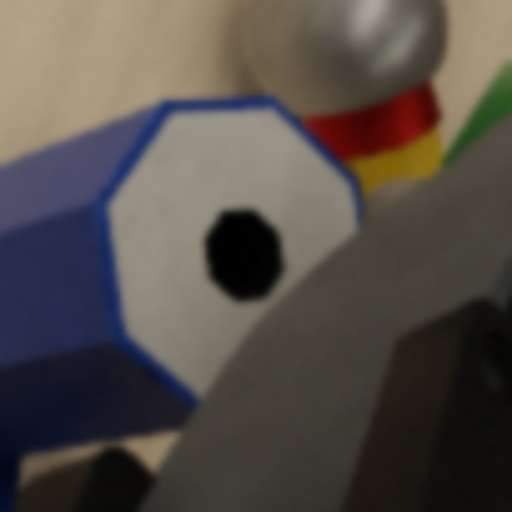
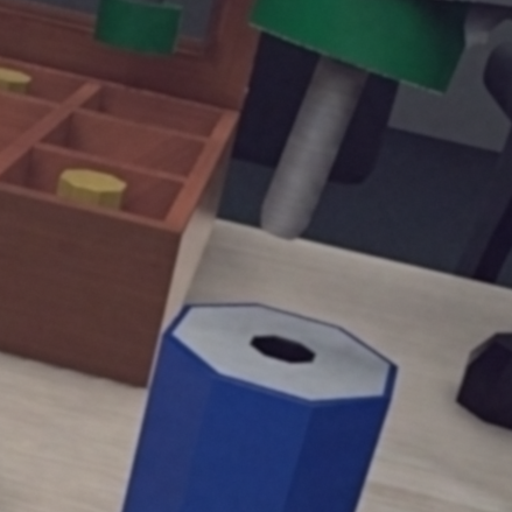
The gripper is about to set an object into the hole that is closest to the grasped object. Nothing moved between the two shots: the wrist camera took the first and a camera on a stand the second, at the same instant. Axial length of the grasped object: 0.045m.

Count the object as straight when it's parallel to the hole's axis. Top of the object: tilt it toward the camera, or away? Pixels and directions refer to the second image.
Toward
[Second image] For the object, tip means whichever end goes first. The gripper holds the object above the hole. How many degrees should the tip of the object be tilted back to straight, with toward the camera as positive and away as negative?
-6°
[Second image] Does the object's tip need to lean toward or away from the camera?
It needs to lean away from the camera.
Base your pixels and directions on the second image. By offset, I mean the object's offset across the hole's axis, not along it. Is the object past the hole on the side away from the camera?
Yes
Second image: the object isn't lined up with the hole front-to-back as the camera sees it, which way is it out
back, away from the camera
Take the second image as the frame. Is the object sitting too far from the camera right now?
Yes
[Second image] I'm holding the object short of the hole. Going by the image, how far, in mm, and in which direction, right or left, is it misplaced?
5.4 mm, left
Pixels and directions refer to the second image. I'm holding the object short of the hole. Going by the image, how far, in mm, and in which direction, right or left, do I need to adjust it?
5.4 mm, right
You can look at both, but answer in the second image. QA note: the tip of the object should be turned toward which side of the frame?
Right
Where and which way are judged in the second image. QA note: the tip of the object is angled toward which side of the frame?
Left
